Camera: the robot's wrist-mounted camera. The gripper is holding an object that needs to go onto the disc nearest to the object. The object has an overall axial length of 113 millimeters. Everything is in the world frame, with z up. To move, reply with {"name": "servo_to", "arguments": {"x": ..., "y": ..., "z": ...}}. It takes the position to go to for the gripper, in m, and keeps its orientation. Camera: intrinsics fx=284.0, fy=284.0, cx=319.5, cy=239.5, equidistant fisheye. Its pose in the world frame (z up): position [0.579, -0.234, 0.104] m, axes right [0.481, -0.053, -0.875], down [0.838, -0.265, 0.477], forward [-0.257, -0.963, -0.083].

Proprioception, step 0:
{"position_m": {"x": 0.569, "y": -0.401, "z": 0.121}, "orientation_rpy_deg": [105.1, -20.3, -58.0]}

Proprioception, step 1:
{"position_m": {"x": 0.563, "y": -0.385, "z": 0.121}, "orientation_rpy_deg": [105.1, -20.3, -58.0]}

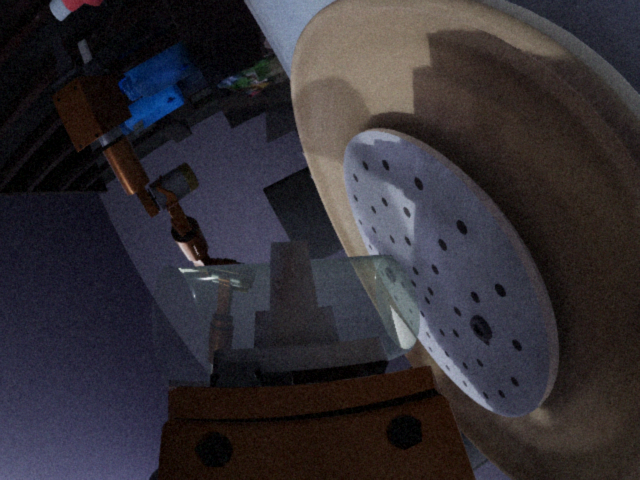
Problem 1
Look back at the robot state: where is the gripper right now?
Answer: {"x": 0.563, "y": -0.385, "z": 0.121}

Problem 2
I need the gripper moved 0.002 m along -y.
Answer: {"name": "servo_to", "arguments": {"x": 0.563, "y": -0.387, "z": 0.121}}
